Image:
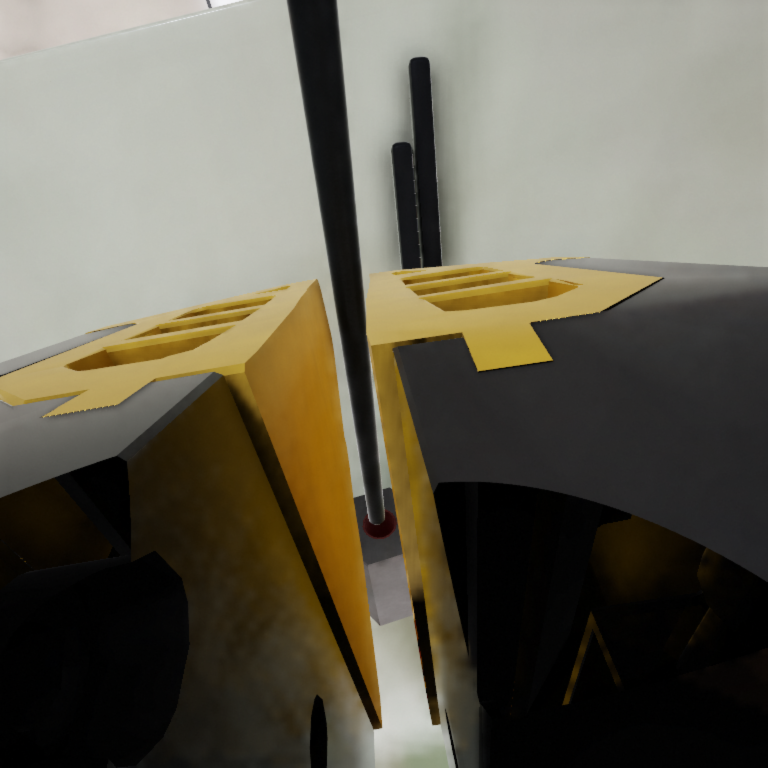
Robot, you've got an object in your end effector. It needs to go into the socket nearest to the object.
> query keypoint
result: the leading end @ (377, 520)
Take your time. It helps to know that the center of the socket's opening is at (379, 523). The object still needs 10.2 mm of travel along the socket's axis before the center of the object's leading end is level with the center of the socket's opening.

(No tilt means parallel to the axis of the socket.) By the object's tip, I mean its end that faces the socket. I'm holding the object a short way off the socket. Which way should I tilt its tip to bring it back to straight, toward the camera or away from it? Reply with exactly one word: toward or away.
away
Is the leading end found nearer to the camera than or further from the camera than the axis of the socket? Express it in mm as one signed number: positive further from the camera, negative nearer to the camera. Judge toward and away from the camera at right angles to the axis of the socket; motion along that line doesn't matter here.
-5
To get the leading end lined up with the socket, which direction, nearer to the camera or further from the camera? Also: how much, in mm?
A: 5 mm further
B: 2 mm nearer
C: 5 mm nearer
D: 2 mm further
A
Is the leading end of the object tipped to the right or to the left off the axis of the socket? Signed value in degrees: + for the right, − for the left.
-1
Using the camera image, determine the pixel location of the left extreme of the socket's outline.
(364, 526)
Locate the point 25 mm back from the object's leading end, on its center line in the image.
(369, 456)
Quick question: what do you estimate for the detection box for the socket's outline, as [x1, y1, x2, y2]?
[364, 510, 394, 537]
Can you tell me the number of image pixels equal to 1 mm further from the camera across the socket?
3.0
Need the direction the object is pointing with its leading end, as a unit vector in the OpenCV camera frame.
[0.07, 0.79, 0.61]
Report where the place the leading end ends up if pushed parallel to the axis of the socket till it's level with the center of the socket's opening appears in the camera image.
(380, 539)
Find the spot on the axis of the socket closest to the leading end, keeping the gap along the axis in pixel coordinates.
(376, 504)
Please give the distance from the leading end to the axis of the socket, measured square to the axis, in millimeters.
5
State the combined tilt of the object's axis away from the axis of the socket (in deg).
5
